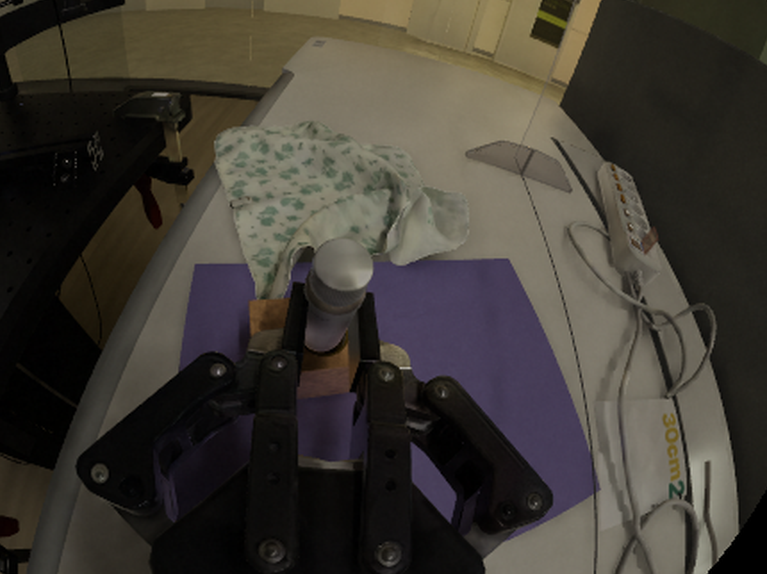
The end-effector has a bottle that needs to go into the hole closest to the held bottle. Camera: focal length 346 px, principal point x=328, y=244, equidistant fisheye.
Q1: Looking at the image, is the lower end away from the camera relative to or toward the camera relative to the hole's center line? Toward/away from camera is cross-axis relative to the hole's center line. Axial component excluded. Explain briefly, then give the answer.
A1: Lower end at x=320, y=331, hole at x=323, y=334
Gap along the axis ≈ 18.5 mm
Pushed straight in, it lands at x=316, y=345
Its miss has a component of 13.1 px toward the camera
Scale that way ≈ 1.49 px/mm
Offset = 13.1 / 1.49 = 8.8 mm
So: toward

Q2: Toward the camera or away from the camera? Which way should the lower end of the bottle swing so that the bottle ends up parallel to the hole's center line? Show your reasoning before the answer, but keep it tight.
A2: If it were straight, the bottle would be seen about 28° from end-on
It's seen about 18° from end-on
Its tail end leans 28 - 18 = 10° toward the camera, so its lower end points away from the camera
So: toward

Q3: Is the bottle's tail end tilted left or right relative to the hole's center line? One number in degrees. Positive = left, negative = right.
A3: -2

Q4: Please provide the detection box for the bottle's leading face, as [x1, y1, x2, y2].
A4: [298, 311, 341, 352]

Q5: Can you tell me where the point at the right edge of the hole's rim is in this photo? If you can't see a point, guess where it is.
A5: x=345, y=339

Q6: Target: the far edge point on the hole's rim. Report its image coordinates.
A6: x=328, y=315

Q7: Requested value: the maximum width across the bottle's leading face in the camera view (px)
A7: 43

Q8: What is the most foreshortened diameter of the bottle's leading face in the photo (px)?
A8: 40
